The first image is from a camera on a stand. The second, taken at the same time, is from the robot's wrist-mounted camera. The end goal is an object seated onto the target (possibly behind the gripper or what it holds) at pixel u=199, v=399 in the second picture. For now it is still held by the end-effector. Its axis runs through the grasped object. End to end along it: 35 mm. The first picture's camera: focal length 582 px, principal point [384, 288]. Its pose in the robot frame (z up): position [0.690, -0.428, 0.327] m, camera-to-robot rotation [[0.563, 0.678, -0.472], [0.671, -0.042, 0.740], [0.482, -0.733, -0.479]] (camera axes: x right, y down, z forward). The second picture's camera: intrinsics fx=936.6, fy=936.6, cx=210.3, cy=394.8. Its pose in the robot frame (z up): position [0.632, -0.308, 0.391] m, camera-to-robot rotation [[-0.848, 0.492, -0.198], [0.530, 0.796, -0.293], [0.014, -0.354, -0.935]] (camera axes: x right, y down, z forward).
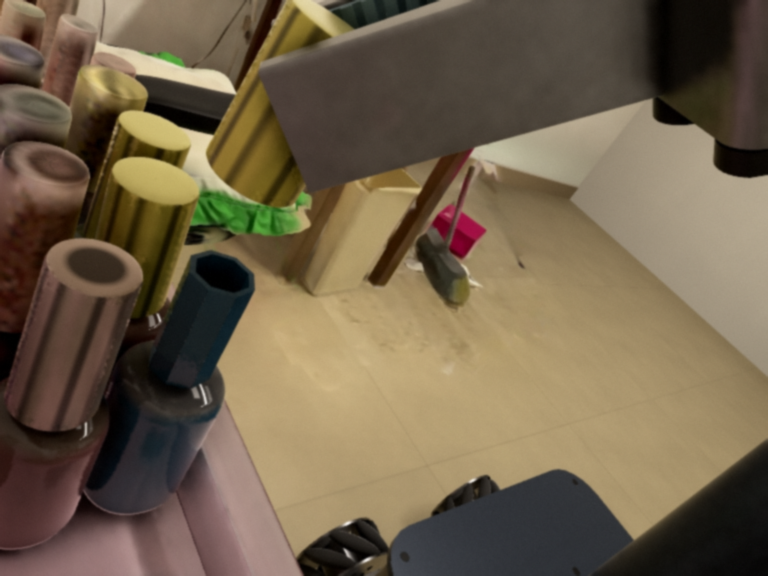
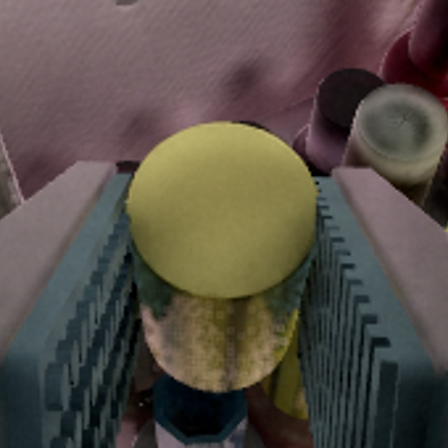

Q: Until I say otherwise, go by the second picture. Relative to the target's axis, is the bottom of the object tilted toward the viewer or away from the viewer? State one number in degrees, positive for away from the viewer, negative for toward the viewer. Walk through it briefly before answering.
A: If it were straight, the object would be seen about 25° from end-on
It's seen about 20° from end-on
Its top leans 25 - 20 = 5° toward the viewer, so its bottom points away from the viewer
=> 5
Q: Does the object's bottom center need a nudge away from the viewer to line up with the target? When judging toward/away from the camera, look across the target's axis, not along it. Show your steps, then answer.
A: The second picture: bottom at [218, 320], target at [199, 399]
The first picture: bottom at [252, 175], target at [223, 273]
Let g be the gap along the axis, d the offset away from the second picture's camera, and s the offset to the right in the second picture
s ≈ 2.5 mm
In the second picture it looks 11.1 mm out along the axis: 0.35 g + 0.94 d - 0.02 s = 11.1
In the first picture it looks 21.2 mm out along the axis: 0.82 g - 0.07 d + 0.57 s = 21.2
Solving: g = 24.4 mm, d = 2.8 mm
=> no
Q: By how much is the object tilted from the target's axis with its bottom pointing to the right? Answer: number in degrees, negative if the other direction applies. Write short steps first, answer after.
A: Bottom at [218, 320]
30 mm back along its center line: [222, 227]
If it were straight, that would be at [224, 204]
The difference has a component of 1.1 px to the left
At about 9.08 px/mm, that's 1.1 / 9.08 = 0.1 mm
Its top leans asin(0.1 / 30) = 0° that way
=> 0
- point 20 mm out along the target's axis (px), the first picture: [255, 203]
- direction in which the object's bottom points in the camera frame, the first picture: [-0.56, 0.70, 0.45]
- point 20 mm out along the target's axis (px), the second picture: [200, 351]
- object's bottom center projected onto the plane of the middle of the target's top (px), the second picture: [215, 384]
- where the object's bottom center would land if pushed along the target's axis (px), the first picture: [212, 262]
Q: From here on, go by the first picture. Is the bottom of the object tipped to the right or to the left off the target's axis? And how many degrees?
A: left, 5 deg
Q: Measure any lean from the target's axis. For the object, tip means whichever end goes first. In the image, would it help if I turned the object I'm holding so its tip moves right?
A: Yes
